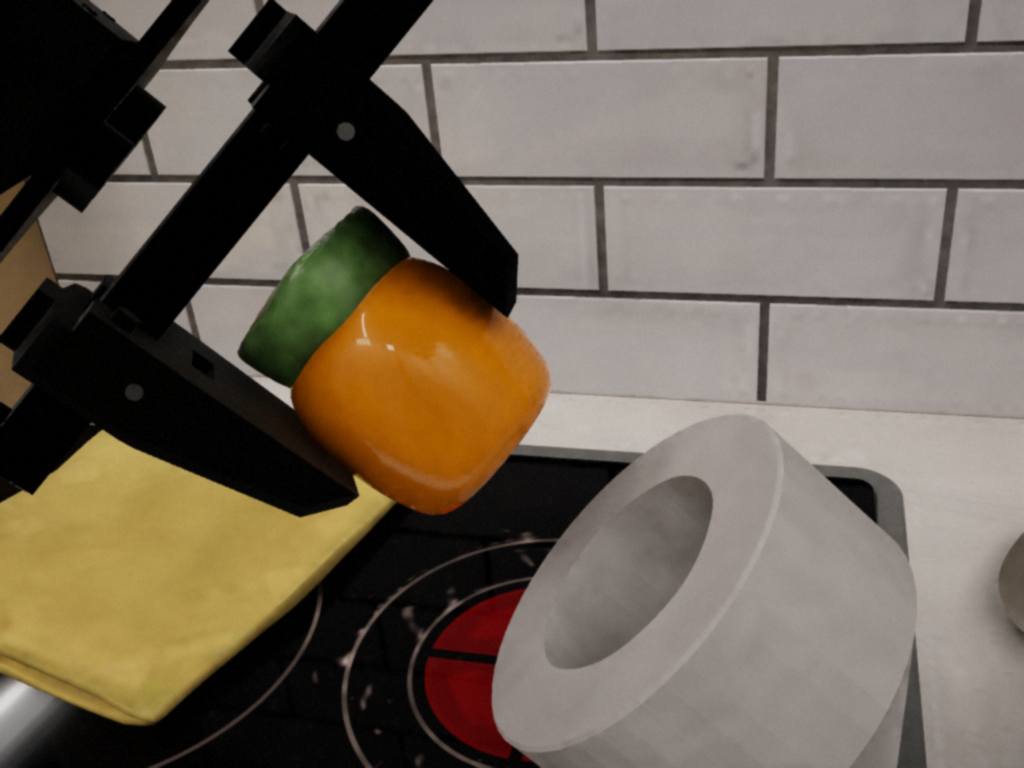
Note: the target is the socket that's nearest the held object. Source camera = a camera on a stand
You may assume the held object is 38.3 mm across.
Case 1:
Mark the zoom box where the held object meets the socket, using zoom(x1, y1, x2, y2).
zoom(250, 160, 850, 760)
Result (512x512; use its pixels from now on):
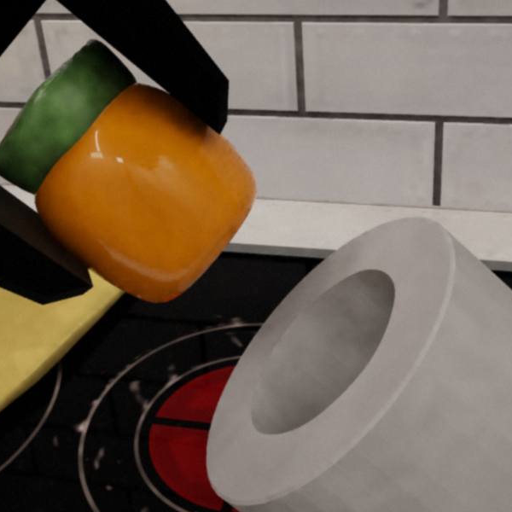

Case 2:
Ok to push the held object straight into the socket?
Not yet. Tilt the held object's tail end 8 degrees towards the camera, pivoting on its leading end. Move the held object 1.6 mm down in the image and 10.0 mm towards the camera. Then slide it straight in.
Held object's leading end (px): [213, 250]
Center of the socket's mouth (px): [319, 349]
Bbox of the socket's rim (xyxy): [251, 269, 394, 434]
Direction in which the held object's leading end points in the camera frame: [0.75, 0.65, 0.10]
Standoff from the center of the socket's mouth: 27.5 mm
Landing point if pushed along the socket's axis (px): [309, 330]
